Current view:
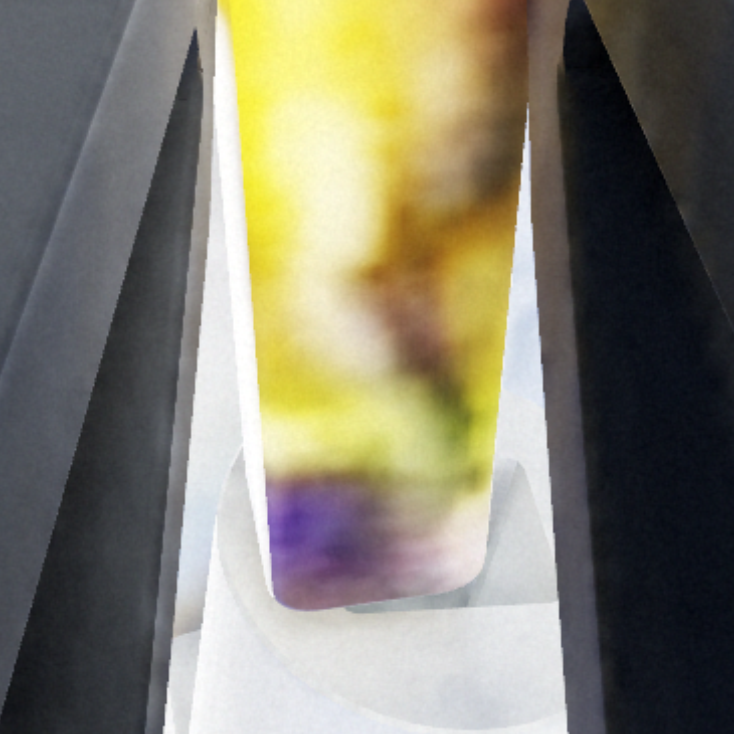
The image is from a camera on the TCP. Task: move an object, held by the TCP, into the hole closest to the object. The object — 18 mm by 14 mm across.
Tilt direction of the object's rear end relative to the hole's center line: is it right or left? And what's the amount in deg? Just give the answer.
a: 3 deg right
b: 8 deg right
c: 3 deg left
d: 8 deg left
d
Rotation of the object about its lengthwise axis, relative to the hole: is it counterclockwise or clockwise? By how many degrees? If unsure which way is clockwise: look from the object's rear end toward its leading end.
counterclockwise, 1 deg
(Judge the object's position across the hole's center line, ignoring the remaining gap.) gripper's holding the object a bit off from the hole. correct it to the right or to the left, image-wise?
to the right
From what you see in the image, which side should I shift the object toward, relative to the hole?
The right
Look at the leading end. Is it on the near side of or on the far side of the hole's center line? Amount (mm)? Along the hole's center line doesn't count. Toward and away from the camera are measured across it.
near side, 6.1 mm
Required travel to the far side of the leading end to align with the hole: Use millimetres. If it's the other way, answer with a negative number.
6.1
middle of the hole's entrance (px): (435, 532)
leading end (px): (362, 539)
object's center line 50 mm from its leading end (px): (362, 70)
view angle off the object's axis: 36 deg
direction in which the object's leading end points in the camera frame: [0.09, 0.71, 0.70]
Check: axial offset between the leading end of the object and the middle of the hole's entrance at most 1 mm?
no
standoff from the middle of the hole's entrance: 4.2 mm
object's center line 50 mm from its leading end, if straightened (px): (475, 75)
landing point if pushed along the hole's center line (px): (355, 567)
